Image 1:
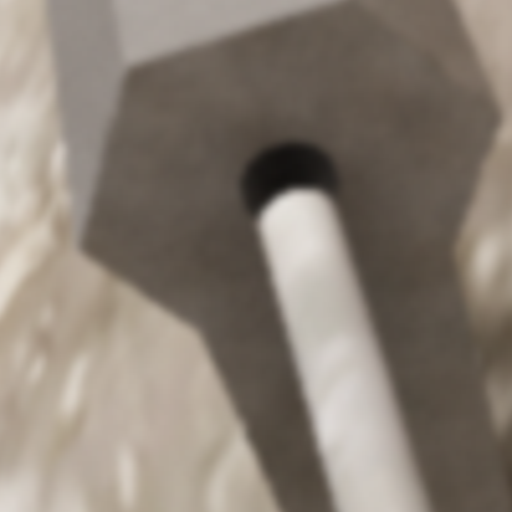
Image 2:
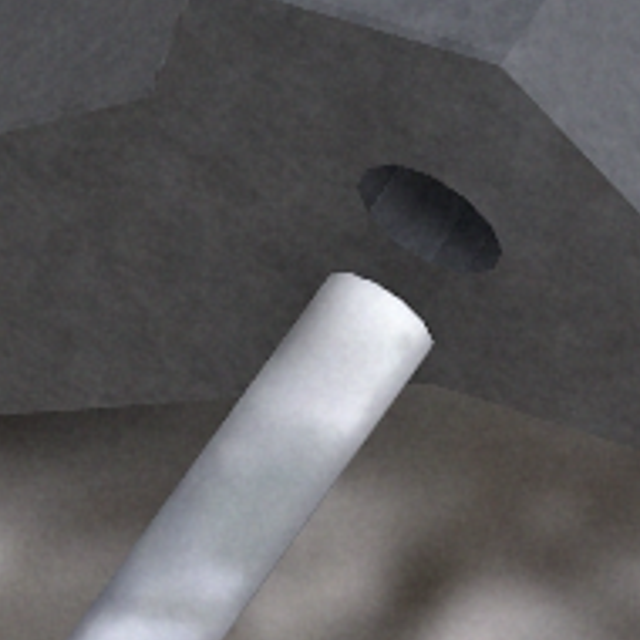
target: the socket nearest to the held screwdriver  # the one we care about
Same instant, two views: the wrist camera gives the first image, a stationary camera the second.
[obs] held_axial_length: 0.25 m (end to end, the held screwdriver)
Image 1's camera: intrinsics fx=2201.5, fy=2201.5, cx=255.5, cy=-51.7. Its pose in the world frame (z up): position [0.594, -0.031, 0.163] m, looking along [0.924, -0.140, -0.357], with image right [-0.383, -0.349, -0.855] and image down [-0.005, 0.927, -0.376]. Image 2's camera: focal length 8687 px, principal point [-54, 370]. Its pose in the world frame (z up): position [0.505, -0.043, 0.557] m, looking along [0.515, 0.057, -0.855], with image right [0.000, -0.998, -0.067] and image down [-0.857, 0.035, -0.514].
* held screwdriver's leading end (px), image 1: [298, 219]
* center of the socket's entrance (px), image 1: [289, 184]
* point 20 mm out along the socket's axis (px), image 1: [321, 300]
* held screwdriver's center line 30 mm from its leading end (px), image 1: [362, 433]
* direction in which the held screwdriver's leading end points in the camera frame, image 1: [-0.18, -0.57, 0.80]
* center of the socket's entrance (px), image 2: [429, 219]
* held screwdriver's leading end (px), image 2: [380, 312]
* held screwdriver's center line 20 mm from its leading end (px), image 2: [211, 544]
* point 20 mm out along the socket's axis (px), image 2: [277, 444]
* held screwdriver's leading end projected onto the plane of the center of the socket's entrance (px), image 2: [444, 217]
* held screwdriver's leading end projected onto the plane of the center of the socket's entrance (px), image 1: [285, 172]
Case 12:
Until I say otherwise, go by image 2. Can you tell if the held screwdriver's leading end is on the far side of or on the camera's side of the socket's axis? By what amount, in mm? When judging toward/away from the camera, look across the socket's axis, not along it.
camera's side, 1.6 mm
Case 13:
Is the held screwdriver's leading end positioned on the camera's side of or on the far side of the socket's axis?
camera's side
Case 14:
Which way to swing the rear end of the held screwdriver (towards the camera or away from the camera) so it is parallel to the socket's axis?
towards
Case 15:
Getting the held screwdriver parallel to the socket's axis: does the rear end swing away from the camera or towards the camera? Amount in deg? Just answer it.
towards, 6 deg
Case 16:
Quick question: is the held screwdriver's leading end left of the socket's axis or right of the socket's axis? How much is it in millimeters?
right, 0.8 mm
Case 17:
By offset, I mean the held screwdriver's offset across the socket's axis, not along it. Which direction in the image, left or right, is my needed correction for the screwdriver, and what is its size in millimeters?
Left, 0.8 mm
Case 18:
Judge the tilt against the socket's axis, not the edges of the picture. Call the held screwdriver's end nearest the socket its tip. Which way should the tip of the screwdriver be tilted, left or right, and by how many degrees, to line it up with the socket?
Left, 2 degrees
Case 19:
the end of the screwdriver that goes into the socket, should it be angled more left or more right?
left
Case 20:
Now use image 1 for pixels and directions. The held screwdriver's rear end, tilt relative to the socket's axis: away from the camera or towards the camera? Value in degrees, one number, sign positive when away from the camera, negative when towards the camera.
6
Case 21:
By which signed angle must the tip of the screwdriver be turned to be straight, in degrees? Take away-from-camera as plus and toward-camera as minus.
+6°
